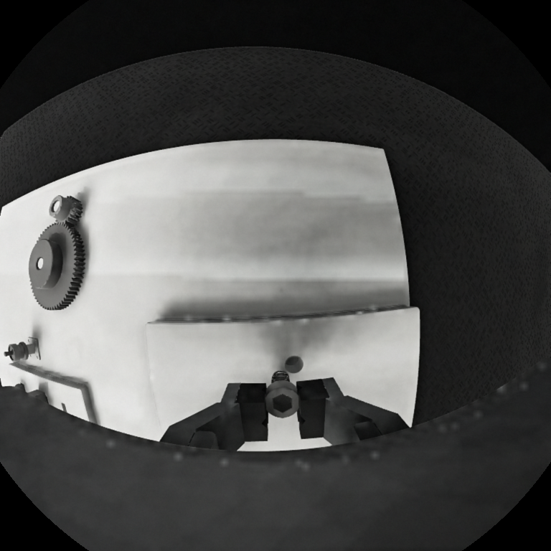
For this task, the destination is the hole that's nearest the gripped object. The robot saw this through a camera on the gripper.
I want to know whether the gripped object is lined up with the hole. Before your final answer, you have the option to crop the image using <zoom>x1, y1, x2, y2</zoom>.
<zoom>220, 340, 320, 440</zoom>
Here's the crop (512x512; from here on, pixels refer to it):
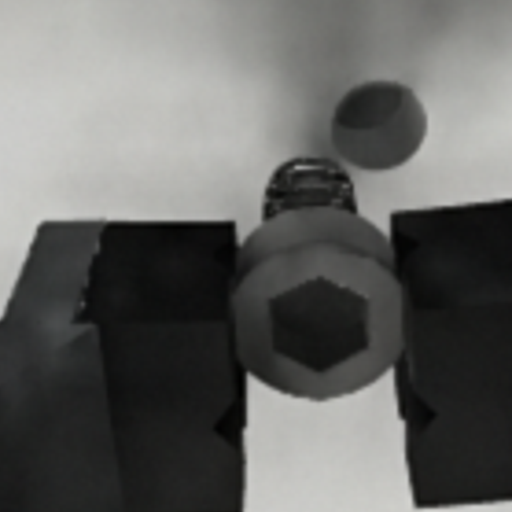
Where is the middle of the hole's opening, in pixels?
(379, 126)
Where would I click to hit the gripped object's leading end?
(308, 195)
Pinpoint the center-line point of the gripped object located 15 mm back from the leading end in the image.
(313, 255)
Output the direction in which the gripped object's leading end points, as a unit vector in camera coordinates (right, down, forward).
[-0.01, 0.11, 0.99]
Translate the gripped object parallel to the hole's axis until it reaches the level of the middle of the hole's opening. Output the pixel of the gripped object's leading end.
(305, 180)
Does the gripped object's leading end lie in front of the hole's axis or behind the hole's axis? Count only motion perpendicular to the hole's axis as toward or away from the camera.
Behind
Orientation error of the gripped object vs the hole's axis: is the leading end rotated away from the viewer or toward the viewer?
Away
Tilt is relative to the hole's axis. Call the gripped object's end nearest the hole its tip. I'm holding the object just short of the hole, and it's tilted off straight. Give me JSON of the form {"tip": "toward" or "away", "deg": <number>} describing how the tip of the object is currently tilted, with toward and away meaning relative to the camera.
{"tip": "away", "deg": 1.5}
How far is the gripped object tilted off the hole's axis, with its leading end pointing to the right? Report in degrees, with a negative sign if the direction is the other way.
2.9
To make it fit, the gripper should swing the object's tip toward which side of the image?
Left
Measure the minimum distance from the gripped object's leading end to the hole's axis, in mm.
8.9
